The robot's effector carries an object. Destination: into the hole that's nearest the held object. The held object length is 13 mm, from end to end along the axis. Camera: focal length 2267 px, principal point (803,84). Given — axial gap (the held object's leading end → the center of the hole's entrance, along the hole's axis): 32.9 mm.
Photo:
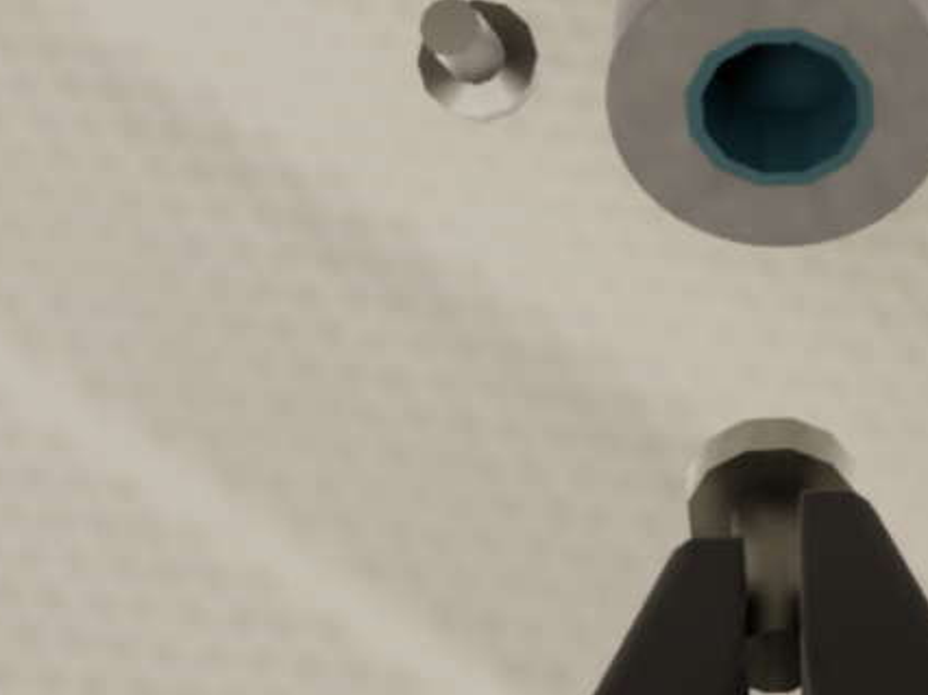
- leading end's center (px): (773,482)
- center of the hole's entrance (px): (779,109)
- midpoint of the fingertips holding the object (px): (774,605)
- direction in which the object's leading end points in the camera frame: [-0.02, -0.52, 0.85]
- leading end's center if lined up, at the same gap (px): (777,447)
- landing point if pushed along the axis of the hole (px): (776,140)
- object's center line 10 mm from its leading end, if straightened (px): (771,619)
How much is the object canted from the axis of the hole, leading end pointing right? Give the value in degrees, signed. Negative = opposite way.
-1
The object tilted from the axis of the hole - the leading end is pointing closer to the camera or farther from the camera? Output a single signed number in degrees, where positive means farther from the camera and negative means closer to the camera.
1
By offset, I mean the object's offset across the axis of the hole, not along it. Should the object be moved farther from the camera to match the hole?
No
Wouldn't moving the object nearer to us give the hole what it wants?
Yes
